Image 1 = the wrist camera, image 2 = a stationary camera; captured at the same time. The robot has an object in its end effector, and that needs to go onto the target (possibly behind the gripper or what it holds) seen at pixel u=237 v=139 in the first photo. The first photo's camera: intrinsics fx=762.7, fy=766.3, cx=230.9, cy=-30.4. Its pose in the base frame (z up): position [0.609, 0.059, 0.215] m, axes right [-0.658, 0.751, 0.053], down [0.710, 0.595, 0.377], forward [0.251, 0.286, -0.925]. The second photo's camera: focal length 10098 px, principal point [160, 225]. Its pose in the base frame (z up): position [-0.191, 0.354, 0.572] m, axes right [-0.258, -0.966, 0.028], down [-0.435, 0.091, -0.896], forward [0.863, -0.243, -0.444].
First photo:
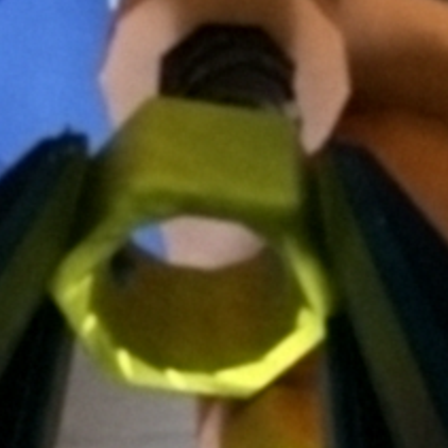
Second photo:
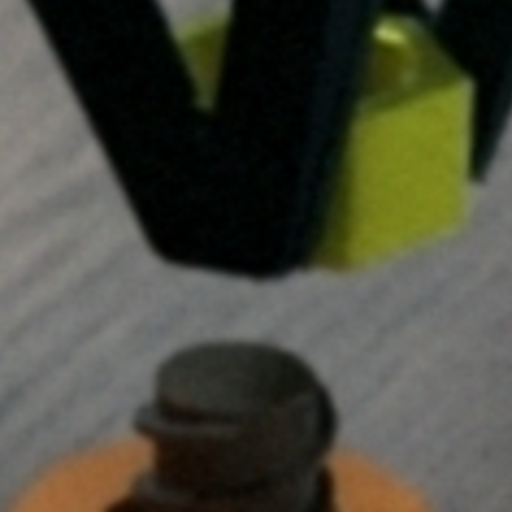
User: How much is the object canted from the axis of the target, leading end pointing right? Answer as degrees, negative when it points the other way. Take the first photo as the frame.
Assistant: 4
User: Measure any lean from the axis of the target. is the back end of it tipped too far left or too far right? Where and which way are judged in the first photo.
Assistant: left
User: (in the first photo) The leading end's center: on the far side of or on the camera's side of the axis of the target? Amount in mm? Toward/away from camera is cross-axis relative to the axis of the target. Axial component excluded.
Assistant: camera's side, 2.8 mm
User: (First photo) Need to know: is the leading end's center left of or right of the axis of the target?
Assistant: left
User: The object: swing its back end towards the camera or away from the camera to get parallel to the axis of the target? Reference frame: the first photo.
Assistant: towards
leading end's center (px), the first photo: [202, 198]
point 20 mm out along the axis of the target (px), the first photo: [247, 232]
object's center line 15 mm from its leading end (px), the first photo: [196, 293]
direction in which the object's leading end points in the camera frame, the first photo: [0.01, -0.42, 0.91]
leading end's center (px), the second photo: [295, 212]
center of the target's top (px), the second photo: [236, 375]
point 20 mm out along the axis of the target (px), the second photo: [243, 192]
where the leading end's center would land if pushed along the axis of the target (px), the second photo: [289, 362]
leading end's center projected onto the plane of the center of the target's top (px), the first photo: [200, 125]
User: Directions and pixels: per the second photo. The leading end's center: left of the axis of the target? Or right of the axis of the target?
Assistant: right
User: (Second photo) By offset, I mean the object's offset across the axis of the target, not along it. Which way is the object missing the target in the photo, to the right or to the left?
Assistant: It's missing it to the right.
